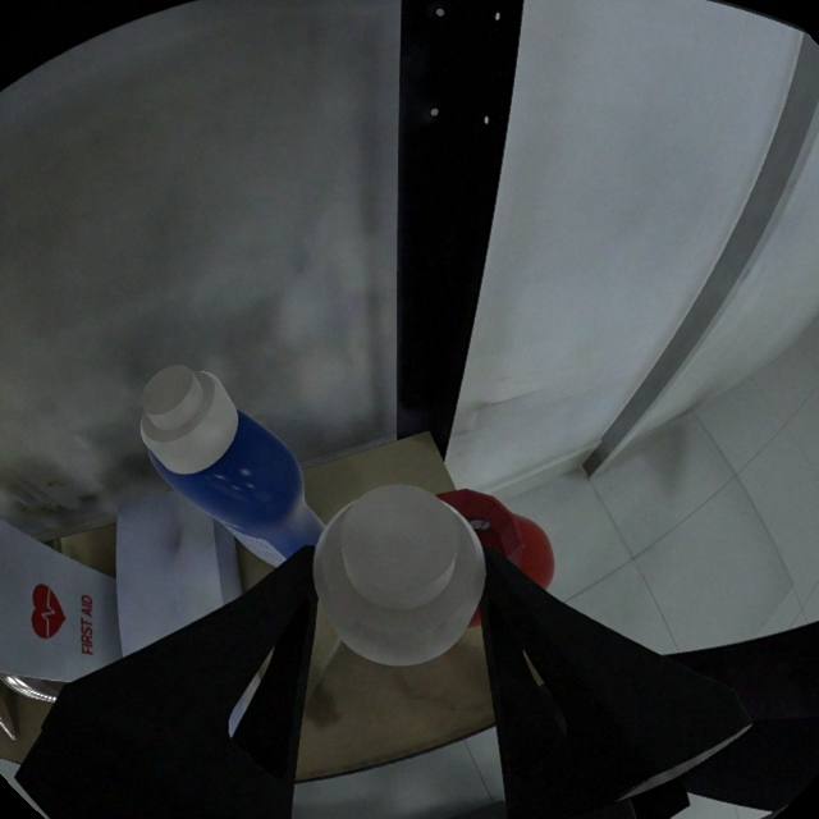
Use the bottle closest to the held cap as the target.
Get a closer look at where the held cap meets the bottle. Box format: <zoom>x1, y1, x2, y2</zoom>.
<zoom>210, 340, 610, 740</zoom>
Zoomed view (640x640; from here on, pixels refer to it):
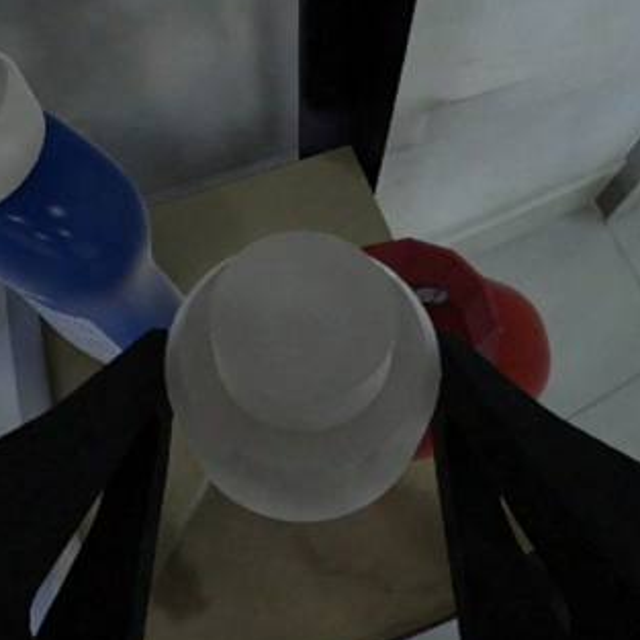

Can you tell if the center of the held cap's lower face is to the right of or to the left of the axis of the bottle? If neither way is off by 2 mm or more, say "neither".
Left

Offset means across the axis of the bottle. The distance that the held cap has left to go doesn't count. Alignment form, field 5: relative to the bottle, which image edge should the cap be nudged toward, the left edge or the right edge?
Right edge

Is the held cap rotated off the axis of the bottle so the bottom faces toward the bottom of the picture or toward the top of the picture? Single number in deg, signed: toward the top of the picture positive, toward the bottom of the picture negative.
-12.6

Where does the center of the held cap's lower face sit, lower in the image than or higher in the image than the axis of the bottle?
Lower

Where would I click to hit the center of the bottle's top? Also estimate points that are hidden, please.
(409, 325)

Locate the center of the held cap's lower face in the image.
(302, 397)

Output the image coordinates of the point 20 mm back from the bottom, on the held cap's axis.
(301, 351)

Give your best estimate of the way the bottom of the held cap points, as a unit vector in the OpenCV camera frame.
[-0.02, 0.75, 0.67]

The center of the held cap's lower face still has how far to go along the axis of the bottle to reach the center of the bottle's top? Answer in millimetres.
10.2 mm

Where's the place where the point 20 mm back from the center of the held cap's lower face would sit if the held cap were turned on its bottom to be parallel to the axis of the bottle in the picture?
(302, 378)

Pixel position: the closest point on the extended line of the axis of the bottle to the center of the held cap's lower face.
(418, 311)

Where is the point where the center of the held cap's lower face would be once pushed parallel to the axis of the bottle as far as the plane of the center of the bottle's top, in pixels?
(302, 404)

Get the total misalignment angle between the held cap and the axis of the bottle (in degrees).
12.6
